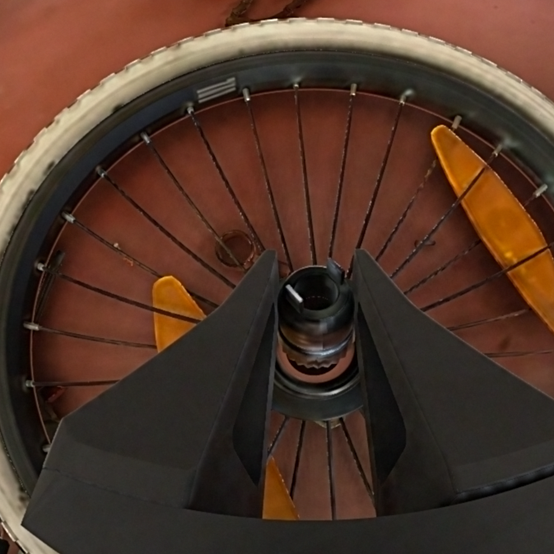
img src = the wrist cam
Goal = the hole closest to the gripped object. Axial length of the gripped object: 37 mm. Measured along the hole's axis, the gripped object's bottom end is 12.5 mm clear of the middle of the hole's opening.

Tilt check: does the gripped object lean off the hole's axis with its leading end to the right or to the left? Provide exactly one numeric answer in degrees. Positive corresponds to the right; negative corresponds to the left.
1
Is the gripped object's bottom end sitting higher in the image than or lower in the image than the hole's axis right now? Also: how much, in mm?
higher, 1.9 mm
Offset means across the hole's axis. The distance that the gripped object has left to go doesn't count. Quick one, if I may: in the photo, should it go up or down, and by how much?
Down, 1.9 mm
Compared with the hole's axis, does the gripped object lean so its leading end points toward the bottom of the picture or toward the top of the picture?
down
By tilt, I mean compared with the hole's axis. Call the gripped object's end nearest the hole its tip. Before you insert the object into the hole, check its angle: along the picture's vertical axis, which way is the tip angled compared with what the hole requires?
Down
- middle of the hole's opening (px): (315, 345)
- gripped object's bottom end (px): (316, 338)
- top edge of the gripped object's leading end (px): (316, 308)
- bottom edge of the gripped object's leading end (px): (316, 370)
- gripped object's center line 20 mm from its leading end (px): (315, 310)
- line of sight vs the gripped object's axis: 24°
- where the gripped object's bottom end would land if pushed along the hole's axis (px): (315, 340)
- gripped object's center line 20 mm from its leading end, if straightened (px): (317, 335)
